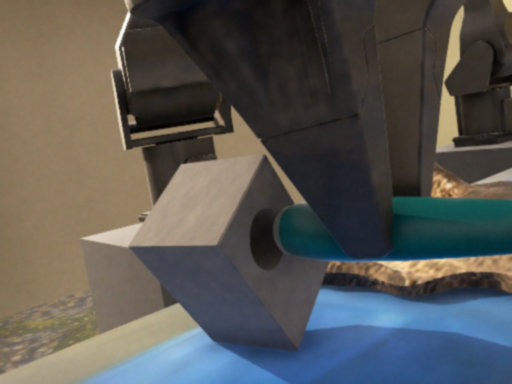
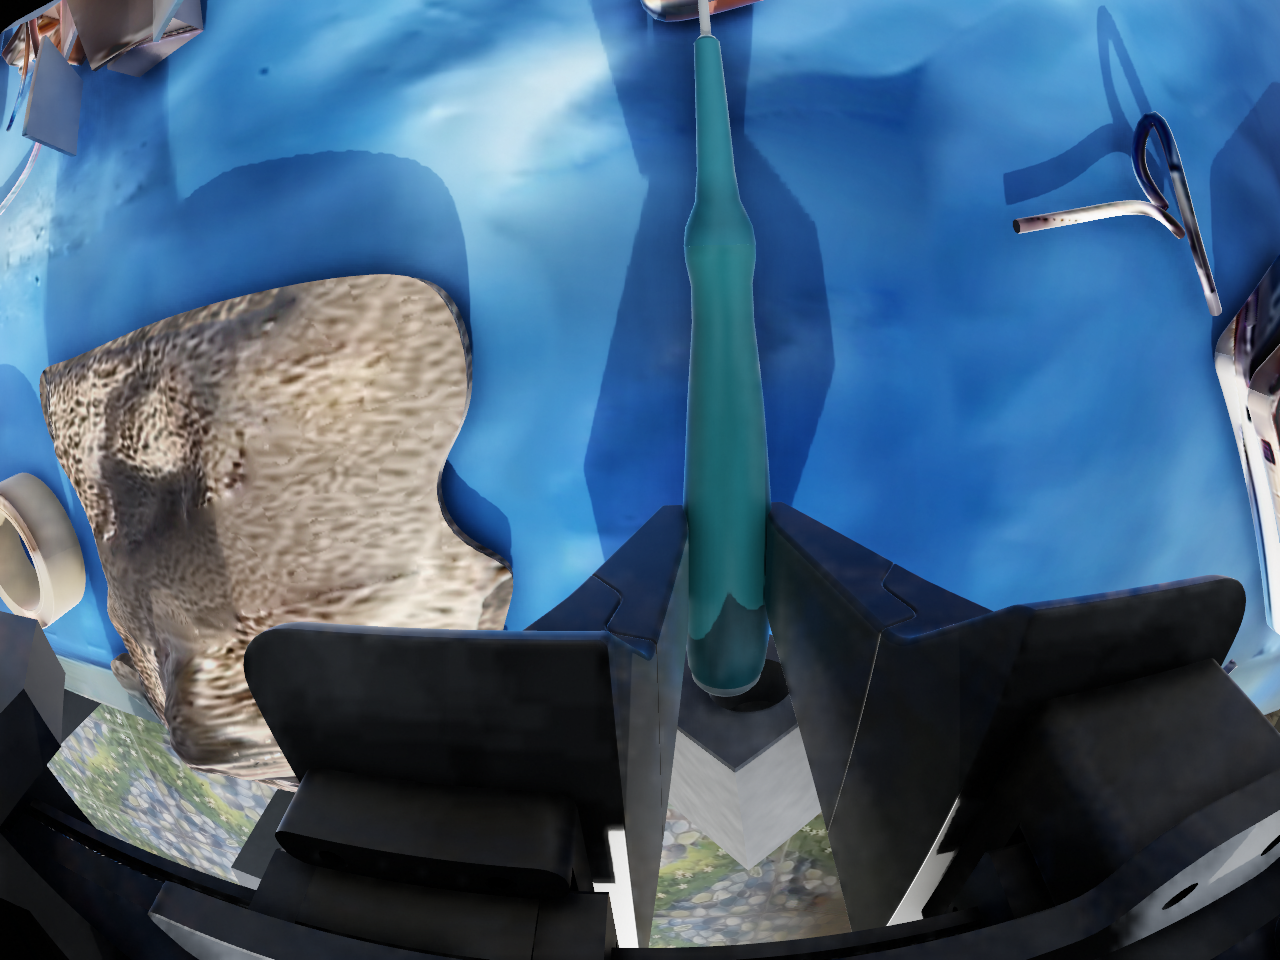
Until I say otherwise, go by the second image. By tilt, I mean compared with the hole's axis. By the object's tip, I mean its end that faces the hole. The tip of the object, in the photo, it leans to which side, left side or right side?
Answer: left
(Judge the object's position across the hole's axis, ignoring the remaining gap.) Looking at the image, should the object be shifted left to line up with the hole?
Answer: No
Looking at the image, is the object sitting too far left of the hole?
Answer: Yes
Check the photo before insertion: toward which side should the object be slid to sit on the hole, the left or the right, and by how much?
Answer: The right, 4.8 mm
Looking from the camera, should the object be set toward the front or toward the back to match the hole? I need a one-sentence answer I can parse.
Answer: It should be set toward the back.
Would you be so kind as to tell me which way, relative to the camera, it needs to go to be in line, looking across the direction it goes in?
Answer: Away from the camera
